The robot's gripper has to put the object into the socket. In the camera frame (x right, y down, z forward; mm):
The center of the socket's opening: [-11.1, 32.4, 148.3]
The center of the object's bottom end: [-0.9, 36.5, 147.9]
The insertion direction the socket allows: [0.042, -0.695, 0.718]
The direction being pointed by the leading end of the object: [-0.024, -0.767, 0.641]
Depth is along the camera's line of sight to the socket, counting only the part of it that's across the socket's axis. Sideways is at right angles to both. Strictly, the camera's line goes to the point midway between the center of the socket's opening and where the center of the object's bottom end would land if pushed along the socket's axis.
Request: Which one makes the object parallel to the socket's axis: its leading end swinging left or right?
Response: Right
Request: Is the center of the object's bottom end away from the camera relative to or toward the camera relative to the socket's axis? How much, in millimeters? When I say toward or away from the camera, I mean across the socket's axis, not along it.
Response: Away, 1.9 mm
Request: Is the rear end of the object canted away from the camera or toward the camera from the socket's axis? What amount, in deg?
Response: Away, 5.8°
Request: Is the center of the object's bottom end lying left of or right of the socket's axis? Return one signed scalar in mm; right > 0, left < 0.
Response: 10.4
